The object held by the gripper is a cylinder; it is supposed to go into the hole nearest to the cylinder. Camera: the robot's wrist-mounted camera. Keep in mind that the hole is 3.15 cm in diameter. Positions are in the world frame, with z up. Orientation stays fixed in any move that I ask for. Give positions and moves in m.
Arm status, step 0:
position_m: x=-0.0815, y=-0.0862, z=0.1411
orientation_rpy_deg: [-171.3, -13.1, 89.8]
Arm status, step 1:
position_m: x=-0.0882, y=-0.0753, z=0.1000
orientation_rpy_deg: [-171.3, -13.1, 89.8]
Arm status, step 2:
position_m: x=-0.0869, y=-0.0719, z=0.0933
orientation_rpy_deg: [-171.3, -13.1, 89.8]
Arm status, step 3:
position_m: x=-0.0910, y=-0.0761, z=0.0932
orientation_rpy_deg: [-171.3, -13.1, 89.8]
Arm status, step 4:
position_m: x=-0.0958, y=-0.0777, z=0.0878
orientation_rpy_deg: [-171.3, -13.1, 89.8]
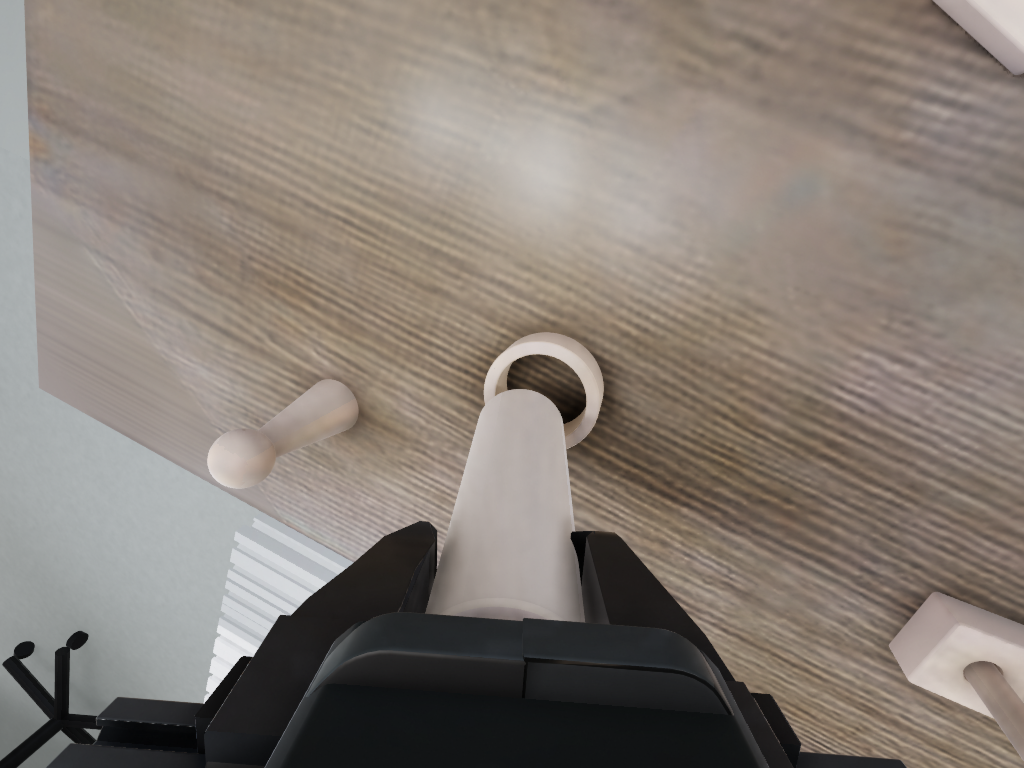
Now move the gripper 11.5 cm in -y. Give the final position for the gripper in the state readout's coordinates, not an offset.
x=-0.0958, y=-0.1927, z=0.0878
